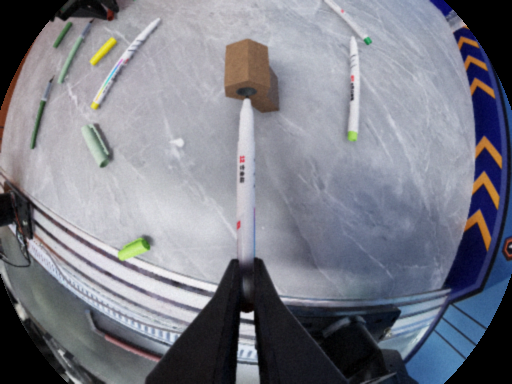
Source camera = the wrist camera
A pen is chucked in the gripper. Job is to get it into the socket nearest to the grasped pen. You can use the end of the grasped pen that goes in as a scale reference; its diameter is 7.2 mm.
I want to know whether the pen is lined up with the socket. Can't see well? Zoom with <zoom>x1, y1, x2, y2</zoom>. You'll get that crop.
<zoom>190, 60, 290, 160</zoom>
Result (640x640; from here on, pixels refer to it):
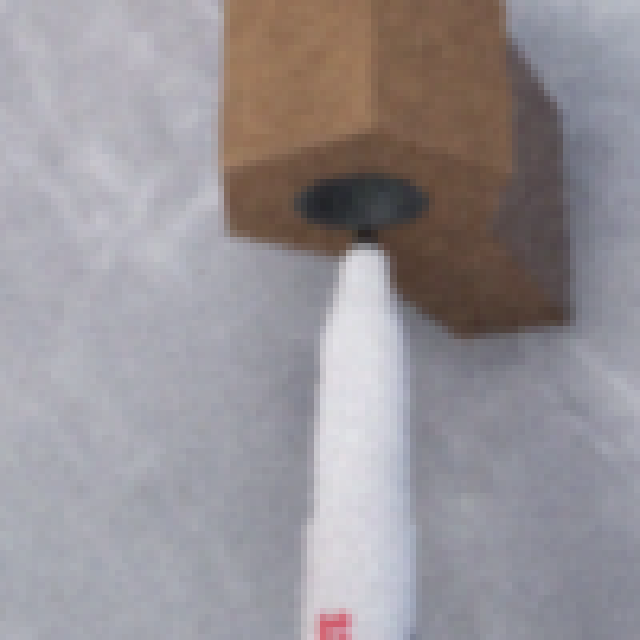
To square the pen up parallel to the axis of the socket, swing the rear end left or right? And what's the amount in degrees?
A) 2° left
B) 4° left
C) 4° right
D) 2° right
D
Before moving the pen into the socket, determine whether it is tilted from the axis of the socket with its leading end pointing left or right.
right
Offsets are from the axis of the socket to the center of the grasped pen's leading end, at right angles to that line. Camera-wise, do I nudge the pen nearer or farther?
nearer
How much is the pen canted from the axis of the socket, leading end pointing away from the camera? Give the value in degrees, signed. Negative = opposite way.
11
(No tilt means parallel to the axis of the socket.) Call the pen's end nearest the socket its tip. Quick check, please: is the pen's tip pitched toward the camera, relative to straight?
No
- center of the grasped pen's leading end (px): (365, 227)
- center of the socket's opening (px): (362, 203)
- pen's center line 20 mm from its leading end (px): (362, 397)
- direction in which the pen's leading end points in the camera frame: [0.00, -1.00, 0.10]
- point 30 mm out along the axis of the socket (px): (366, 490)
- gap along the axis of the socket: 1.4 mm
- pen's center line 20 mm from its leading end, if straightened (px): (368, 411)
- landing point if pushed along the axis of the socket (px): (365, 214)
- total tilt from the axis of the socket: 11°
